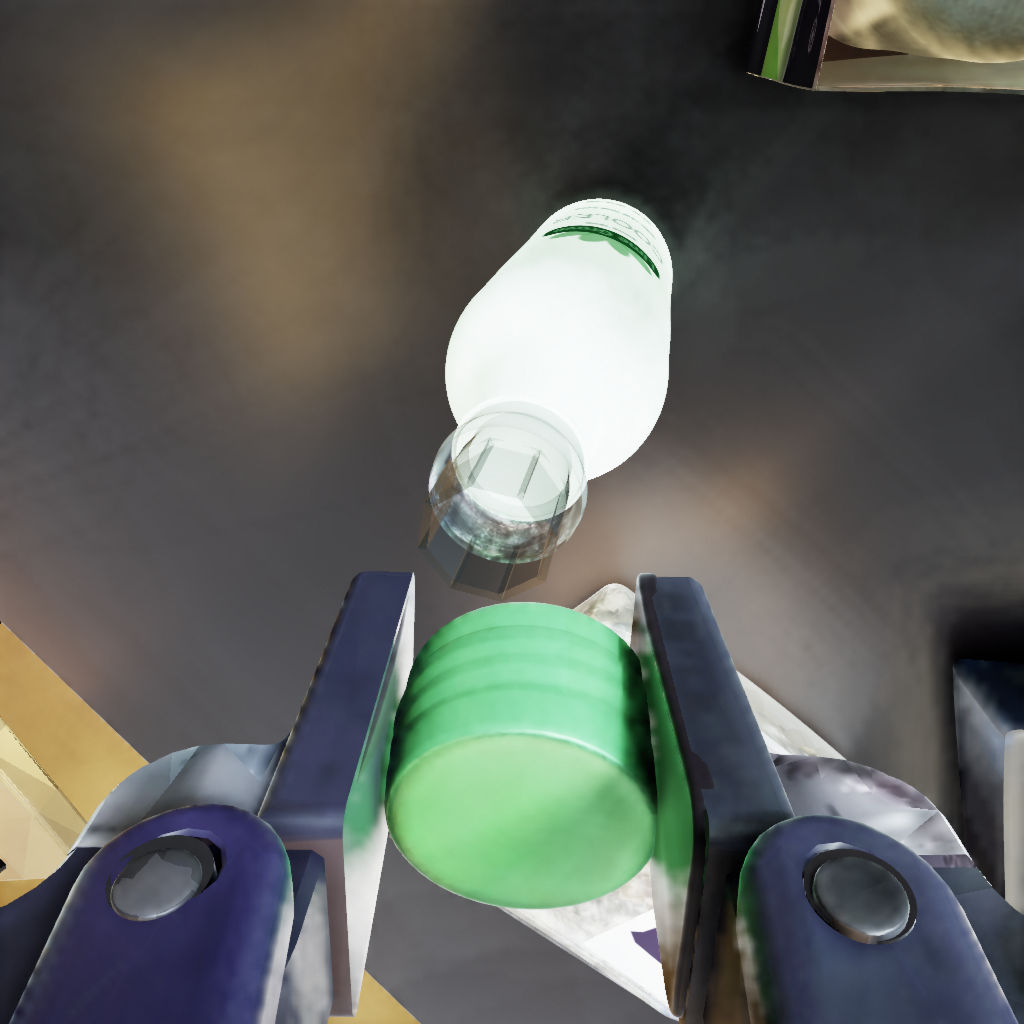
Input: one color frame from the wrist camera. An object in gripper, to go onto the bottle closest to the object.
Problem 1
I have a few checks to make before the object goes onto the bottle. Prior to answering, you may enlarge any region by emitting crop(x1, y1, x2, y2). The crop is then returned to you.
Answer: crop(280, 380, 820, 920)
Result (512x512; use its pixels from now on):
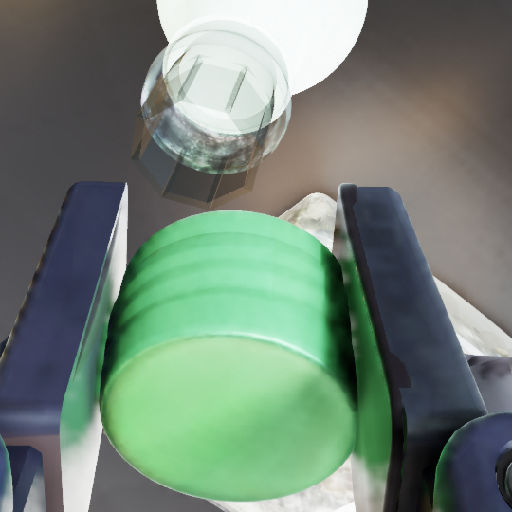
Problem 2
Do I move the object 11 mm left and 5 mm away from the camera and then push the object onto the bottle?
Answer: No. Swing the object's tail end 7° left and 2° away from the camera, pivoting on its leading end. Then make that move, and push it straight on.
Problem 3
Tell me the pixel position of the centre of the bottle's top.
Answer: (195, 154)
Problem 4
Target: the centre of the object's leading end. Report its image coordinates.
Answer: (236, 295)
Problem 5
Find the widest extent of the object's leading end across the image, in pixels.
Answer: 228 px
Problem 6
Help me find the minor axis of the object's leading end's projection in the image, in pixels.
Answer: 167 px
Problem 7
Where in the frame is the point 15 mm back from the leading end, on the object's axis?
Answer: (229, 404)
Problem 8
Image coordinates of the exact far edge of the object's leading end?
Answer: (208, 370)
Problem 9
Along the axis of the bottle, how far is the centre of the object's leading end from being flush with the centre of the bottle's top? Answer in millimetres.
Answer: 32 mm
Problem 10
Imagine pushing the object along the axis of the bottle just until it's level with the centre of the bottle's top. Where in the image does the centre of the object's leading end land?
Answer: (273, 149)
